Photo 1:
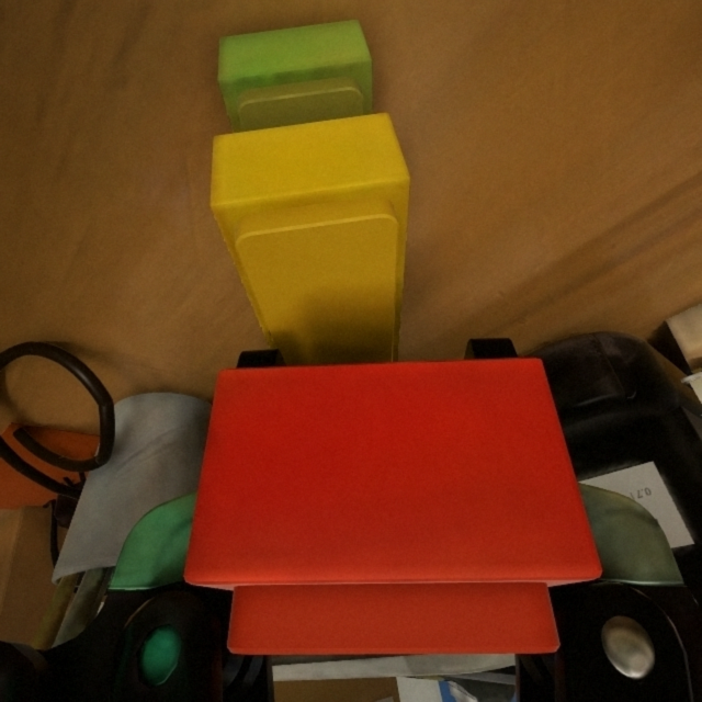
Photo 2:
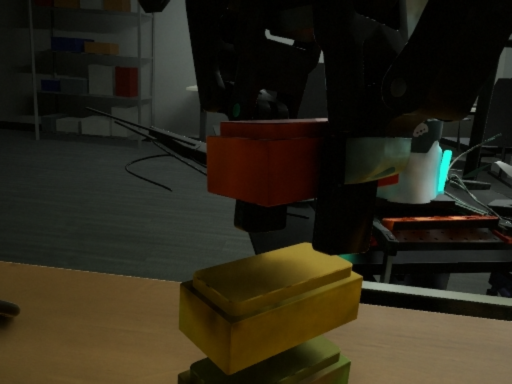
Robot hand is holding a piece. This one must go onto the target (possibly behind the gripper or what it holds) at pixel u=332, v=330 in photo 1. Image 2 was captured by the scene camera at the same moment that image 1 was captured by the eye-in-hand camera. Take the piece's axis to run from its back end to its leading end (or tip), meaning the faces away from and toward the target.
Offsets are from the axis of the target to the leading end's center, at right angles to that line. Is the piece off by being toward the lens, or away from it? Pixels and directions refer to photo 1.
Toward the lens, 7.0 mm.

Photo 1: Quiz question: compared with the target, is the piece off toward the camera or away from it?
Toward it

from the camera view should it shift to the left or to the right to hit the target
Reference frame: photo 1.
to the left

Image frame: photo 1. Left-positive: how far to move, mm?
4.7 mm

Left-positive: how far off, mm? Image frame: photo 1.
-4.7 mm

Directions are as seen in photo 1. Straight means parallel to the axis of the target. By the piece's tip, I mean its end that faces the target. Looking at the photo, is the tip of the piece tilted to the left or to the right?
To the right.

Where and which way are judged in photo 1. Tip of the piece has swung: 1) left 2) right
2

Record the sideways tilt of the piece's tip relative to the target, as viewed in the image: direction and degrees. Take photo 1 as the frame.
Right, 7°
